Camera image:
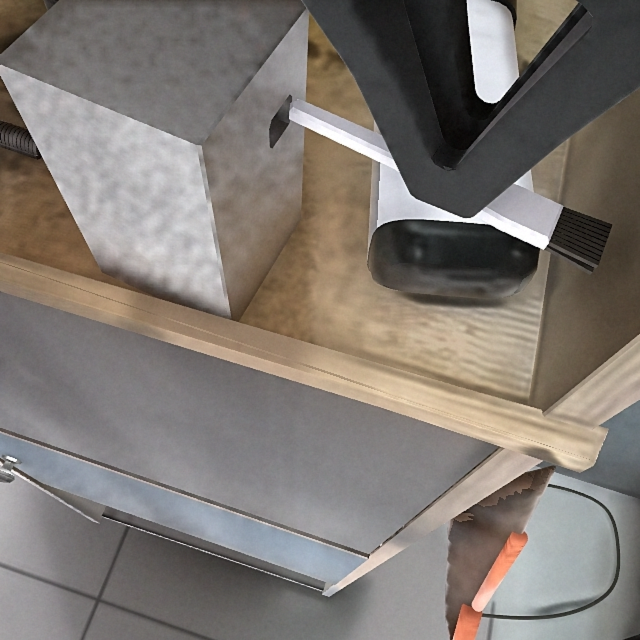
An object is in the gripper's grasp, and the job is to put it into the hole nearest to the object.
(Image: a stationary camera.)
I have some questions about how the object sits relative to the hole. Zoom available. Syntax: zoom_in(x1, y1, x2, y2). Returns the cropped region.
zoom_in(230, 20, 410, 200)
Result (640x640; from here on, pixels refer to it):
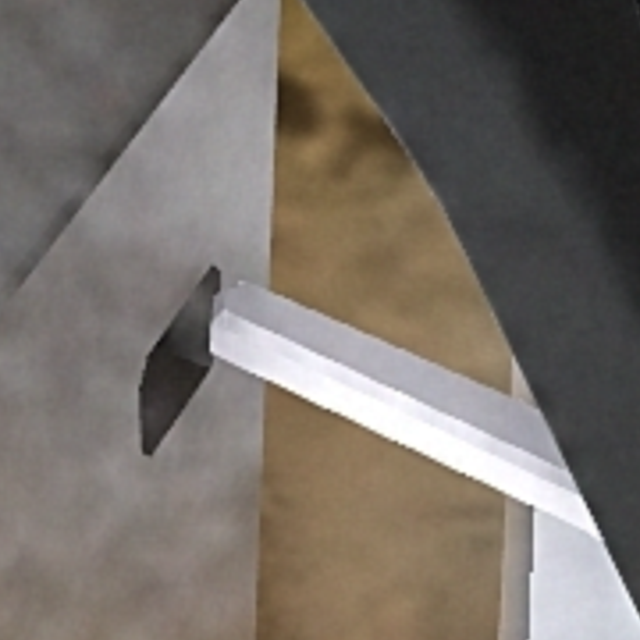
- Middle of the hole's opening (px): (181, 362)
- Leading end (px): (213, 310)
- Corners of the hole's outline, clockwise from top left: (221, 251), (219, 356), (141, 470), (138, 368)
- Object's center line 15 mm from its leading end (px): (425, 406)
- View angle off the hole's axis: 71°
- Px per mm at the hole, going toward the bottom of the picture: 16.7
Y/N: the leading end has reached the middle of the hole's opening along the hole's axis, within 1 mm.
Yes
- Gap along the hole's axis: 0.1 mm
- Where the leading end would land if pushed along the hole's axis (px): (212, 309)
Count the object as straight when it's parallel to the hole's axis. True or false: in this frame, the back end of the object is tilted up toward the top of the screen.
False
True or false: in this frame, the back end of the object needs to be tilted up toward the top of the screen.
True
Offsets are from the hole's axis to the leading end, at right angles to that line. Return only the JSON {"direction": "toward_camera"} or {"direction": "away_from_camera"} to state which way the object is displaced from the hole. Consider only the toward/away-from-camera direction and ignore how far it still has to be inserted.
{"direction": "away_from_camera"}
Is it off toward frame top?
Yes
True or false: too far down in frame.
False
